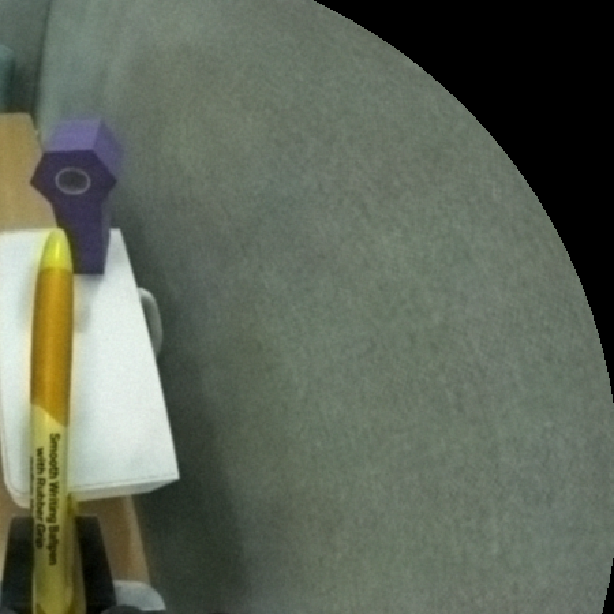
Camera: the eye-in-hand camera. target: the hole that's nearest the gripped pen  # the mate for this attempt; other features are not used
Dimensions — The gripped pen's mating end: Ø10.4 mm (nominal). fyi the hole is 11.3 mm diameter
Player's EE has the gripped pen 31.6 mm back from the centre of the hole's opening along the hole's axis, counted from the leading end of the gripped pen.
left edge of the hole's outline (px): (57, 177)
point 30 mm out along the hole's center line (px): (58, 228)
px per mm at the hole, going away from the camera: 2.1
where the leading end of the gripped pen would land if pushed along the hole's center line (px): (72, 180)
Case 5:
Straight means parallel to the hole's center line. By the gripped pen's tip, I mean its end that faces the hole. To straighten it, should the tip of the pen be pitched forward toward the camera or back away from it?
The tip should be pitched back away from the camera.
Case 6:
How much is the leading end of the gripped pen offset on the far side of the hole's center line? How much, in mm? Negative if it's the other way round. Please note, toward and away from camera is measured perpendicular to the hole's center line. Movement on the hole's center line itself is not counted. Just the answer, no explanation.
0
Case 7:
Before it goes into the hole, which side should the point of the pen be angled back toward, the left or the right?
It should be angled back toward the right.
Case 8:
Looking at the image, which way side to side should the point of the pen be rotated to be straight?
Right
